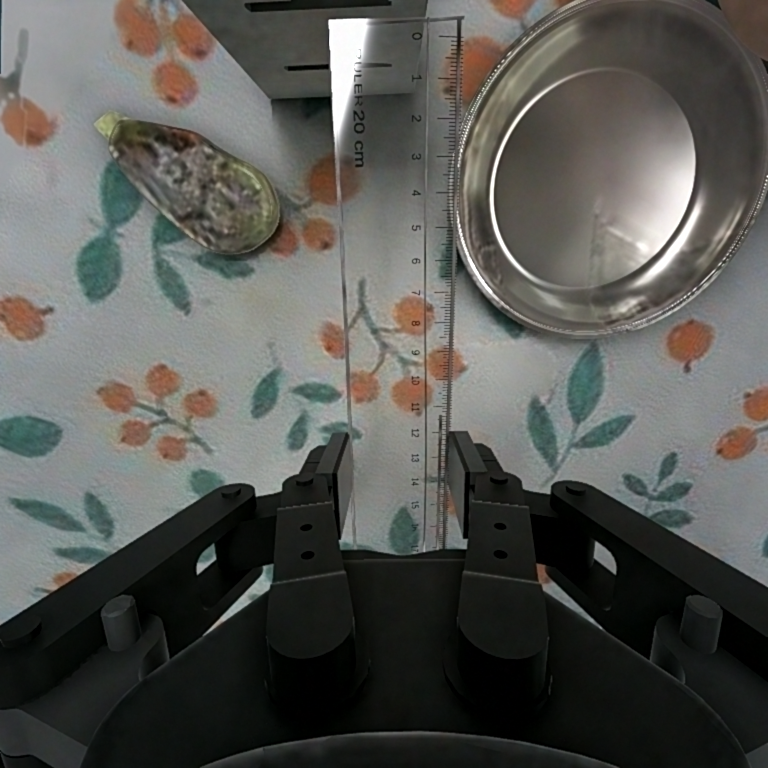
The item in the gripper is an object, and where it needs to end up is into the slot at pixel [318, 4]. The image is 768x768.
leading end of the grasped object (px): (395, 17)
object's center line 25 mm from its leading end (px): (396, 121)
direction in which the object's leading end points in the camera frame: [-0.02, -0.95, -0.30]
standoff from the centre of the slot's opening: 5.3 mm
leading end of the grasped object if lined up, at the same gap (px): (319, 27)
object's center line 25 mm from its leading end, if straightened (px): (397, 121)

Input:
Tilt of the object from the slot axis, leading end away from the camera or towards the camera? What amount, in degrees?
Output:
2° away

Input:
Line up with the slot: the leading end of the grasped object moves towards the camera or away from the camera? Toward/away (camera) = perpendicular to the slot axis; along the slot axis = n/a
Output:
away

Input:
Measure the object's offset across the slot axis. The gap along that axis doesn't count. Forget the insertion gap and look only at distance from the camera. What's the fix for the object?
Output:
Move it away from the camera.

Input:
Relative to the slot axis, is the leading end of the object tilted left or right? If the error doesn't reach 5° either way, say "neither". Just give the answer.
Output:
neither

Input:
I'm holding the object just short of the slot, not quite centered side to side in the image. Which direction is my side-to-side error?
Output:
Rightward.

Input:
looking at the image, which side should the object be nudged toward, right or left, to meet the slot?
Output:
left
